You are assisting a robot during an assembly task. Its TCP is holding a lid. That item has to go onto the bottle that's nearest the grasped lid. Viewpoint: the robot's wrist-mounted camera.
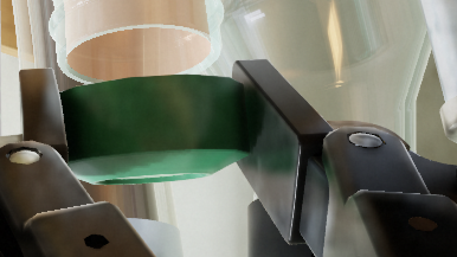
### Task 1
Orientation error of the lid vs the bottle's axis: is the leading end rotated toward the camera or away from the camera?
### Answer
Toward

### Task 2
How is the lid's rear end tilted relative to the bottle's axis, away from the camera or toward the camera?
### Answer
Away

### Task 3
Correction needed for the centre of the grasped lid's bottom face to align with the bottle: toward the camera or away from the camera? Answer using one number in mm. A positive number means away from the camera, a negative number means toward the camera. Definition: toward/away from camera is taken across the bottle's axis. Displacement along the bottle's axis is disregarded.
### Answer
-0.3

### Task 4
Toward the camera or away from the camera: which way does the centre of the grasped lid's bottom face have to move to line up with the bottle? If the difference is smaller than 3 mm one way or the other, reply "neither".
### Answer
neither
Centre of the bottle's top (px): (138, 59)
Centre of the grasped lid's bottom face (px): (142, 94)
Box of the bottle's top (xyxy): [57, 24, 222, 88]

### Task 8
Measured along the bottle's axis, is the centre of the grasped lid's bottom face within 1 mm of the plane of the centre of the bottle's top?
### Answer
No
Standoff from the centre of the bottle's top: 7.9 mm
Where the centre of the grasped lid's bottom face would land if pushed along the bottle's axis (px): (139, 60)
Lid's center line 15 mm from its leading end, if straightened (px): (148, 164)
